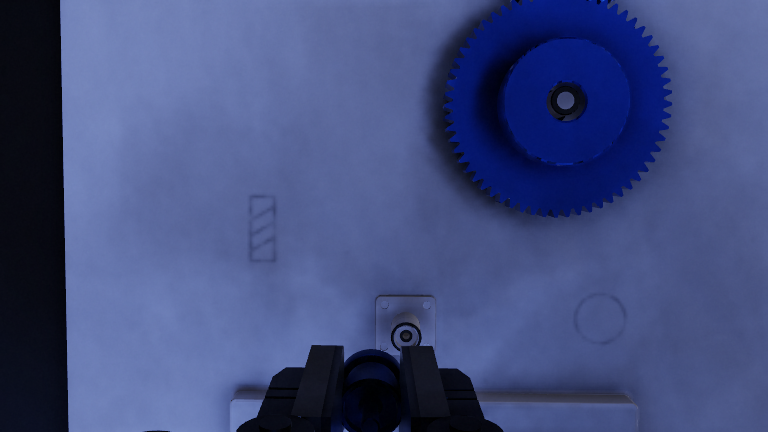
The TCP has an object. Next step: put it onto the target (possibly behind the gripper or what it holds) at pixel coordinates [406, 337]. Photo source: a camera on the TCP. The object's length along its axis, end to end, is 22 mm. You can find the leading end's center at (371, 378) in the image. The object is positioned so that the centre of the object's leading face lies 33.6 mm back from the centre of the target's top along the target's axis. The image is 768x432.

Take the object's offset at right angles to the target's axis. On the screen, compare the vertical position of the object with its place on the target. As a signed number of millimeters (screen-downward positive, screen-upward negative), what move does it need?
-2 mm

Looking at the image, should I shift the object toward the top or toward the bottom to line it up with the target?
Shift it toward the top of the image.

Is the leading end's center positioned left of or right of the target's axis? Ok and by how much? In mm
Left, 8 mm

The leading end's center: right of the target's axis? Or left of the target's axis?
Left

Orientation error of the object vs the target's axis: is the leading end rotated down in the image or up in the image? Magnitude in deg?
Up, 8°

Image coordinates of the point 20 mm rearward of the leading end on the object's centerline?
(370, 421)

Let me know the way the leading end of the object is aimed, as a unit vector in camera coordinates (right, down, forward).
[0.00, -0.21, 0.98]

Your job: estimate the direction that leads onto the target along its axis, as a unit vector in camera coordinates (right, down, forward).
[0.02, -0.06, 1.00]

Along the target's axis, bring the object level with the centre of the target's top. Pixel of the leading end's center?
(375, 343)

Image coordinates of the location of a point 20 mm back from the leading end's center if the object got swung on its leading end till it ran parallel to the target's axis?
(368, 407)

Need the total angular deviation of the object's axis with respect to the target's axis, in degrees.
8°
